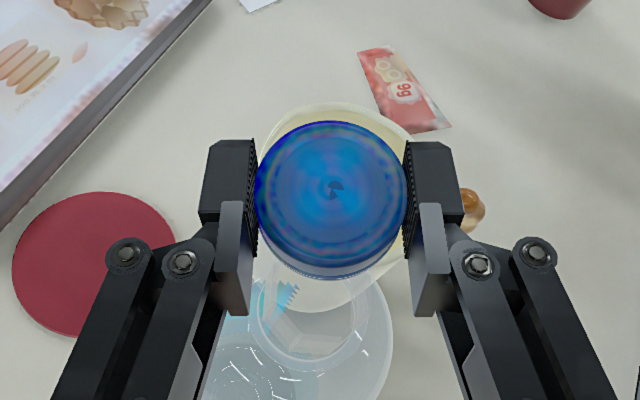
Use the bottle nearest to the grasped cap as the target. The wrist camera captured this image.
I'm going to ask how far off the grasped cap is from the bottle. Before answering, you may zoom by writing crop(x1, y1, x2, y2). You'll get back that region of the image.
crop(150, 20, 500, 370)
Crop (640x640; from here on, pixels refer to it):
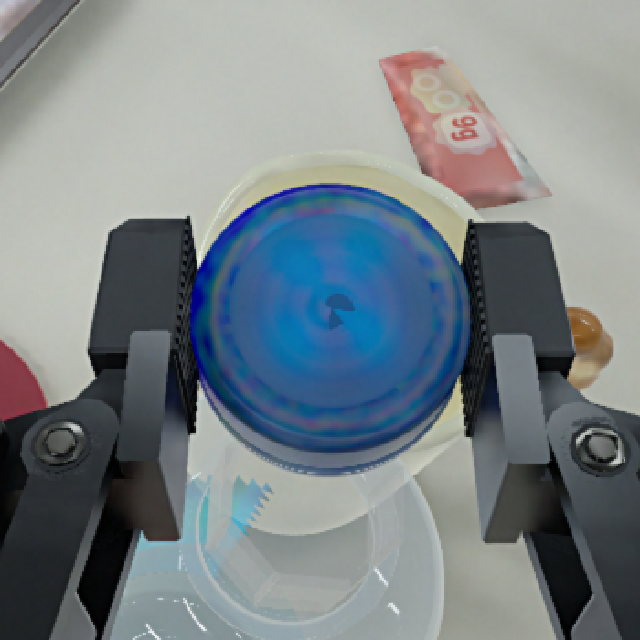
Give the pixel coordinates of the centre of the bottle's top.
(315, 493)
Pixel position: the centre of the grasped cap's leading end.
(326, 351)
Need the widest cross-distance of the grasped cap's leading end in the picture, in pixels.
255 px
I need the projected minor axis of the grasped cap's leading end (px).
244 px
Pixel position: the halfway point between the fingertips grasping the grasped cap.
(329, 253)
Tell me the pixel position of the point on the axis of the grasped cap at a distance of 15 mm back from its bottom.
(330, 313)
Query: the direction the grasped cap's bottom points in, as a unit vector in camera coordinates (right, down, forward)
[-0.01, 0.29, 0.96]
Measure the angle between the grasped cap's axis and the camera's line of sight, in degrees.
16°
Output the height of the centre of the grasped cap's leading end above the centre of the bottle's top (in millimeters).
15.1 mm
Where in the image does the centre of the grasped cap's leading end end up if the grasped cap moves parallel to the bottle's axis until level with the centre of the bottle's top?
(300, 398)
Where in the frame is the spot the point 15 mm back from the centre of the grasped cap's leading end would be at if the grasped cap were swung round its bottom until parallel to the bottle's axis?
(359, 292)
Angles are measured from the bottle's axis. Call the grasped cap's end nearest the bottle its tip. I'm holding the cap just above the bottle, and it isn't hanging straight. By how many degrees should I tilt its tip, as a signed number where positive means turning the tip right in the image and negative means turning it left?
-12°
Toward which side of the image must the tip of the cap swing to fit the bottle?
Left
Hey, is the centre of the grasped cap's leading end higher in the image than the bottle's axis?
Yes
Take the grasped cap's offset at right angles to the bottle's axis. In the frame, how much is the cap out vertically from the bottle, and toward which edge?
13.3 mm, toward the top edge
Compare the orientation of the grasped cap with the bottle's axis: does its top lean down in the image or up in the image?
Down
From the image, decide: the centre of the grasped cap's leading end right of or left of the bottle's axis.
Left
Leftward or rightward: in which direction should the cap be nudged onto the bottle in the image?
Rightward
